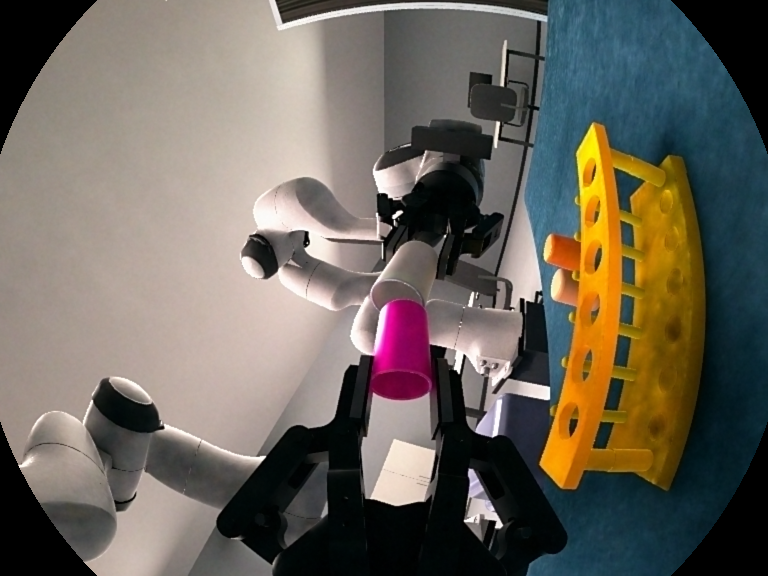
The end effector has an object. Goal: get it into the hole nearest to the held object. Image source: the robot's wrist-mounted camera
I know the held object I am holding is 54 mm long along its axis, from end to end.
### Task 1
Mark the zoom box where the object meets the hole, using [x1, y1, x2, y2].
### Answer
[290, 220, 480, 410]
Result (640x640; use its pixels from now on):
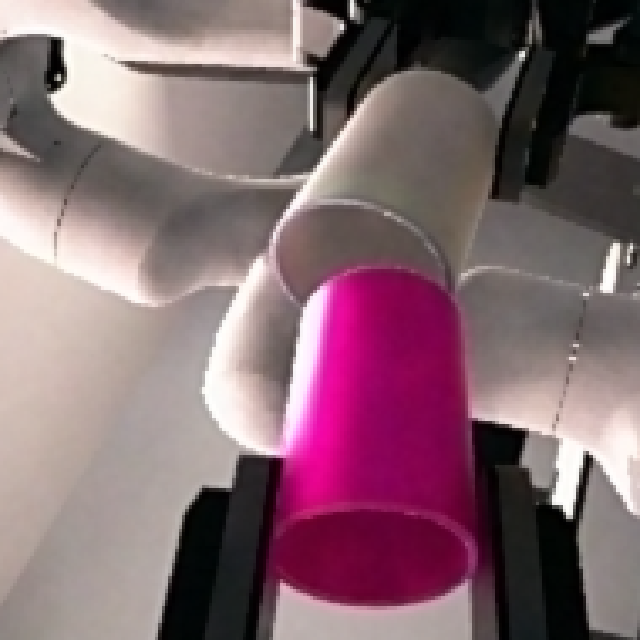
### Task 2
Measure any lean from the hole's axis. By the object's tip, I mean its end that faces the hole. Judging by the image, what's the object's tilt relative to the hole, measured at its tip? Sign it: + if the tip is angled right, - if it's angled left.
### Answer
-15°
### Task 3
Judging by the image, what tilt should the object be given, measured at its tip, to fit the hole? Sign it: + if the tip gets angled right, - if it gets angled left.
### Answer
15°
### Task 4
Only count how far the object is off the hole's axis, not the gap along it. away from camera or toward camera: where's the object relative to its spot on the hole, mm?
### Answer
away from camera, 3.1 mm
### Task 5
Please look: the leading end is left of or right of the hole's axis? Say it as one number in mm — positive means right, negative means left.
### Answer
6.9
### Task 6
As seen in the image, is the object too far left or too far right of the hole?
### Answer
Too far right
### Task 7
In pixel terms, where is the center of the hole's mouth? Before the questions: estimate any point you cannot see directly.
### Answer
[360, 275]
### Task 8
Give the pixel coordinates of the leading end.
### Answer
[383, 314]
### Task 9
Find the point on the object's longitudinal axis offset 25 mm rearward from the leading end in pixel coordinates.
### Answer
[379, 420]
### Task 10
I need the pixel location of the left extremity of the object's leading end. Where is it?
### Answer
[312, 297]
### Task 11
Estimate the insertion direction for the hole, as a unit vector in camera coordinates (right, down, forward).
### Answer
[0.33, -0.61, 0.72]
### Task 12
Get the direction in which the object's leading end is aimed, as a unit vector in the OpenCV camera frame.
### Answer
[0.07, -0.65, 0.75]
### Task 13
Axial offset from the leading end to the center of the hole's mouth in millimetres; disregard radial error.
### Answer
3.8 mm
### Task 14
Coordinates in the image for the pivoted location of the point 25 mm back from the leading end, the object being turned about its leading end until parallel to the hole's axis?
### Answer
[341, 413]
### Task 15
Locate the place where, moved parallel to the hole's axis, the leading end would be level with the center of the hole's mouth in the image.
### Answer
[389, 300]
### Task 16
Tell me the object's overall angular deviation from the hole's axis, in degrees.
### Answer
15
